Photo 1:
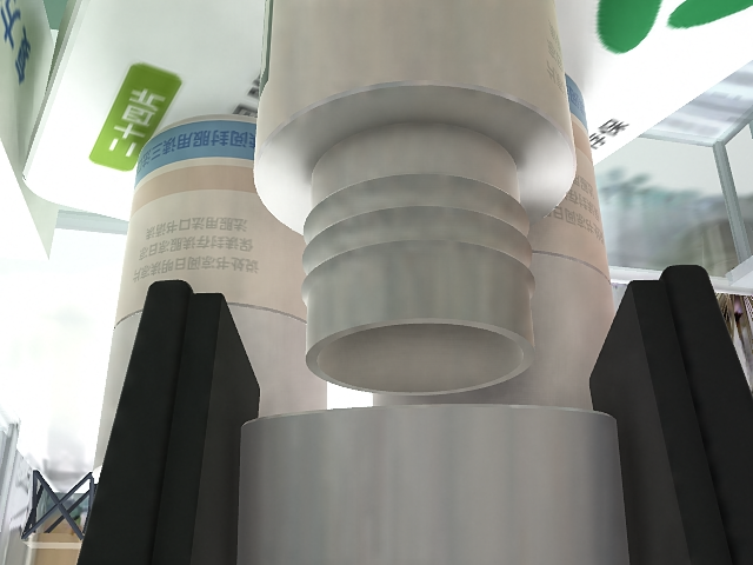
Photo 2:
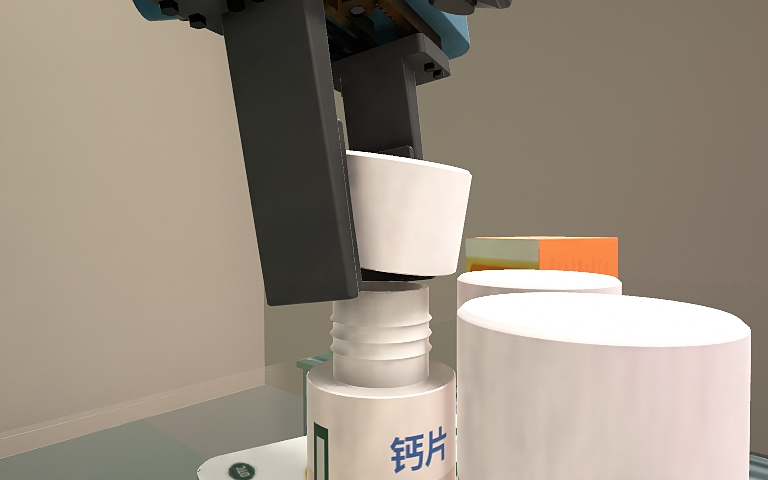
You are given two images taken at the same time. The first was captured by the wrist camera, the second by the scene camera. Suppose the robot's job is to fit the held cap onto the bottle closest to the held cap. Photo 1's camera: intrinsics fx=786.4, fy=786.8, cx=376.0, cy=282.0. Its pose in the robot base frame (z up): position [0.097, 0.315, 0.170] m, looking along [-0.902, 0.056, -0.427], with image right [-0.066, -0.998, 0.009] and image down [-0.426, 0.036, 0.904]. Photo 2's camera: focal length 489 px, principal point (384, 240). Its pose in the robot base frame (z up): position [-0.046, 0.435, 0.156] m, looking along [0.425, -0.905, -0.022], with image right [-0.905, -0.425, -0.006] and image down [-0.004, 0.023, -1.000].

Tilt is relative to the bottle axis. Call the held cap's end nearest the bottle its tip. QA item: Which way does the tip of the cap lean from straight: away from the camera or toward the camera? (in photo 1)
The tip leans 10° toward the camera.

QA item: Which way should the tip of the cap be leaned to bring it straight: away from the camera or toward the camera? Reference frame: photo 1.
The tip should be leaned 10° away from the camera.

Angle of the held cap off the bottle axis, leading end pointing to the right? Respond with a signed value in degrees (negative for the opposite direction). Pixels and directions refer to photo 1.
0
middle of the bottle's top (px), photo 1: (419, 362)
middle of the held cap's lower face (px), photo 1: (426, 424)
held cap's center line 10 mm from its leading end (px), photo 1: (428, 519)
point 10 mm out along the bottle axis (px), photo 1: (423, 449)
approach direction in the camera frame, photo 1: [-0.01, -0.90, 0.43]
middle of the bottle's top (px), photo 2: (380, 285)
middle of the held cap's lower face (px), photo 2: (381, 259)
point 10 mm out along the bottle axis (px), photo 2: (380, 249)
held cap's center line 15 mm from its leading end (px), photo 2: (390, 204)
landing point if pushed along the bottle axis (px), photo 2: (382, 285)
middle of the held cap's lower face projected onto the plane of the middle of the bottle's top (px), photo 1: (423, 362)
